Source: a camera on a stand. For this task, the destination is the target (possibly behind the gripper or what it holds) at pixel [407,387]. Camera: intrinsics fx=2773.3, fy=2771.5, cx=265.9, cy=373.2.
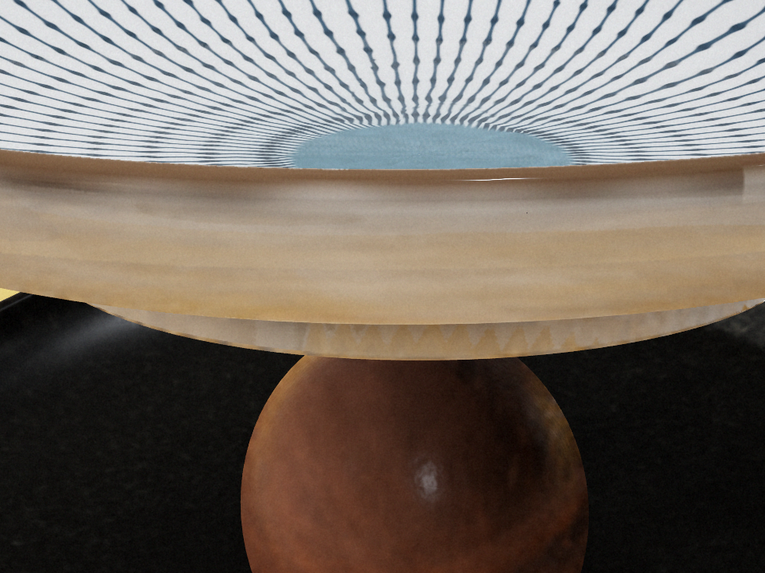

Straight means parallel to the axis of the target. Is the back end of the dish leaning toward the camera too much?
No

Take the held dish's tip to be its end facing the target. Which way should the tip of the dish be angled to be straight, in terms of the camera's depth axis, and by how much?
Away from the camera, 16°

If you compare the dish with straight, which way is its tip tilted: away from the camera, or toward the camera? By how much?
Toward the camera, 16 degrees

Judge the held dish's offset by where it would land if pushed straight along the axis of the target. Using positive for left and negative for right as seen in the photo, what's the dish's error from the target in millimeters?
-2.1 mm

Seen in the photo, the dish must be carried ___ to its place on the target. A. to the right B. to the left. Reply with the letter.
B

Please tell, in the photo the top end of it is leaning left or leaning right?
right

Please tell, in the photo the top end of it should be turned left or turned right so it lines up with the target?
left

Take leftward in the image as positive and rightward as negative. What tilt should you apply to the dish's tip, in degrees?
-4°
